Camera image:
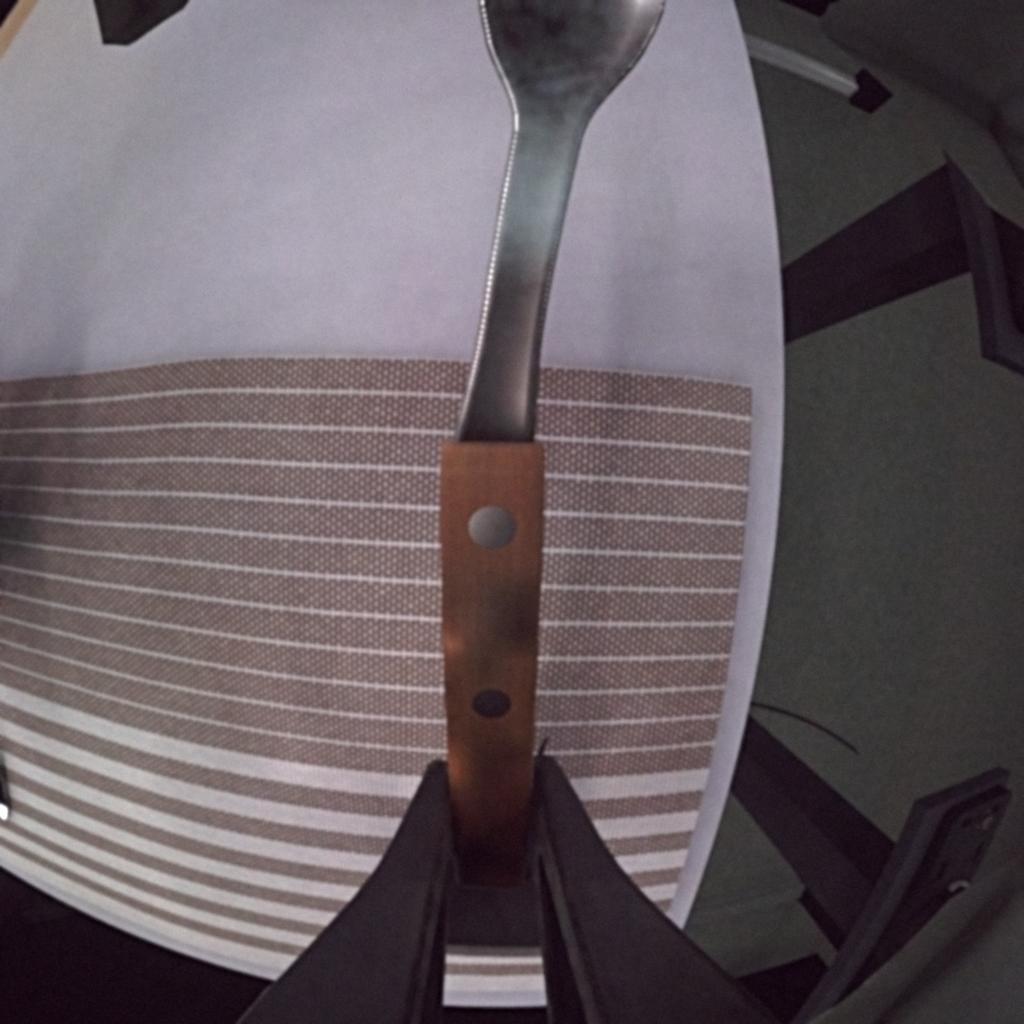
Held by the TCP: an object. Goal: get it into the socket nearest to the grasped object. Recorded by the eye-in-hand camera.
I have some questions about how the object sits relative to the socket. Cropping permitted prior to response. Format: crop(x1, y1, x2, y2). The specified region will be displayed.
crop(300, 680, 620, 1000)
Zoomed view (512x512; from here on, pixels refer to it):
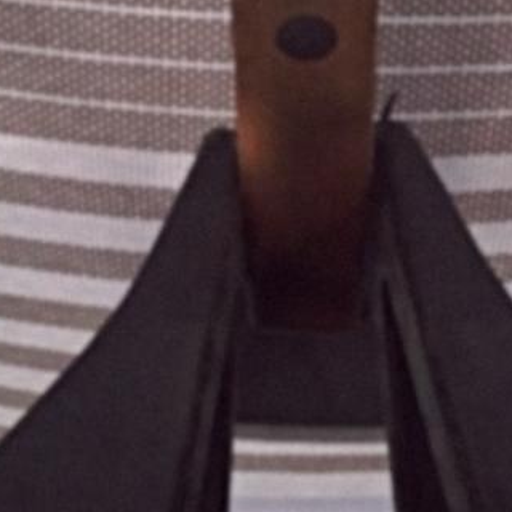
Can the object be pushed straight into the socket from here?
No. Swing the object's tail end 15° toward the bottom of the picture, pivoting on its leading end. Move the object 2.4 mm right and 7.2 mm toward the top of the picture. Then push it straight in.
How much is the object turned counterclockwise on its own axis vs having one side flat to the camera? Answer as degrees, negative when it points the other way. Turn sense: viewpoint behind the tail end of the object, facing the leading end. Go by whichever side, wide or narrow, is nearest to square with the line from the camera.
0
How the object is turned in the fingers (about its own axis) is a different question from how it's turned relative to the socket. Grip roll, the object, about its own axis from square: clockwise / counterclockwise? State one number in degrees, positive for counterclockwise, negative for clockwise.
-2
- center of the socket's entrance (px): (320, 286)
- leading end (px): (305, 306)
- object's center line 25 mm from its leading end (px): (307, 211)
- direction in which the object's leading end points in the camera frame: [-0.04, 0.93, 0.36]
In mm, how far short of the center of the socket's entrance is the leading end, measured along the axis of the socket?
Unclear from nearly end-on: probably 9 to 25 mm. A look from the side would settle it.
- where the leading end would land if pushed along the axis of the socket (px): (304, 326)
